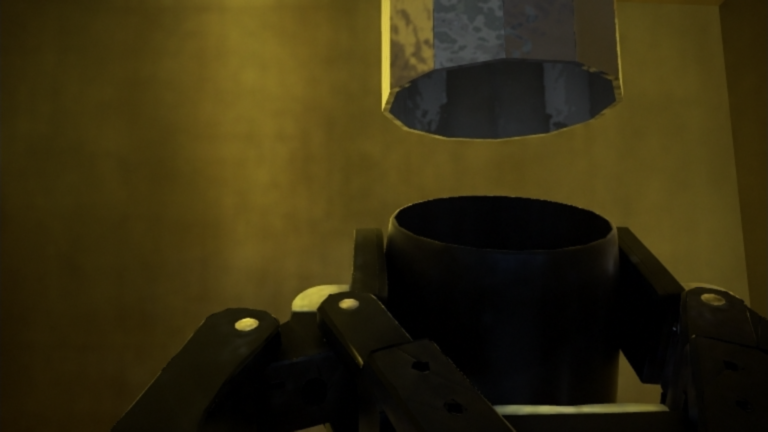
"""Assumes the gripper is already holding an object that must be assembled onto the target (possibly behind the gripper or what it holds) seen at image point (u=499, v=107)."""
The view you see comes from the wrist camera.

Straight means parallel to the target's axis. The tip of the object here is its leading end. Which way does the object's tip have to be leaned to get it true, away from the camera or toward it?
Away
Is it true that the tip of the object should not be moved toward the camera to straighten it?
Yes
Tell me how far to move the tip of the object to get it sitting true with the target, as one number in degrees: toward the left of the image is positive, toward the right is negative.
5°
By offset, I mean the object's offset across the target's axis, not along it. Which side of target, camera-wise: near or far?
Far.
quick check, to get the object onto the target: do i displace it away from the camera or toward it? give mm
toward the camera, 16.1 mm
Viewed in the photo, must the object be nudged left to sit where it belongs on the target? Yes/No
No
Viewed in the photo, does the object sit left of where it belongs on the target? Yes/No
Yes
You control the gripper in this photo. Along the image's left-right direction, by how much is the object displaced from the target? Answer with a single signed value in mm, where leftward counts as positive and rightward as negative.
+0.6 mm
